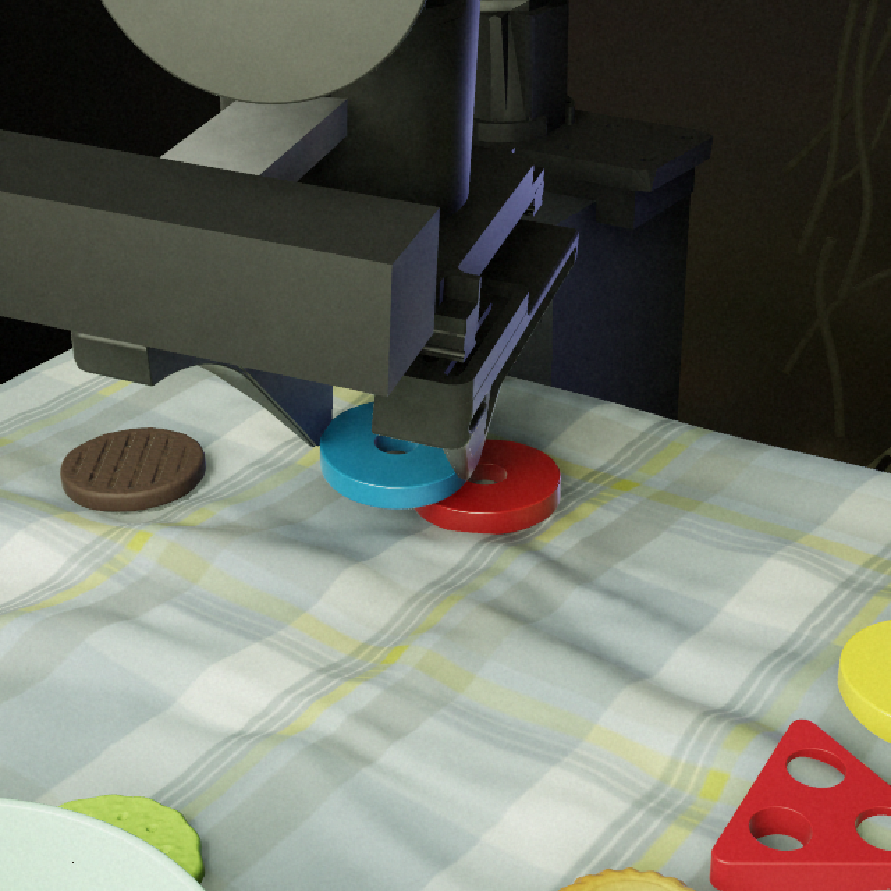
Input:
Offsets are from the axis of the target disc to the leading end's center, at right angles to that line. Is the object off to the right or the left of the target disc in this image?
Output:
The left
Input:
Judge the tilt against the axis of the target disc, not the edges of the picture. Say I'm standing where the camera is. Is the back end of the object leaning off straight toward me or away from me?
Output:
Toward
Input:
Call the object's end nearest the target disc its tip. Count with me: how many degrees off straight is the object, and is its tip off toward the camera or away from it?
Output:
7 degrees, away from the camera.
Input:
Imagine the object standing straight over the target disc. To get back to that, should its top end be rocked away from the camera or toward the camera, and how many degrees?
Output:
Away from the camera, 7 degrees.
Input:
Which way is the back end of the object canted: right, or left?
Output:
It's canted right.
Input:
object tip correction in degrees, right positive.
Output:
3
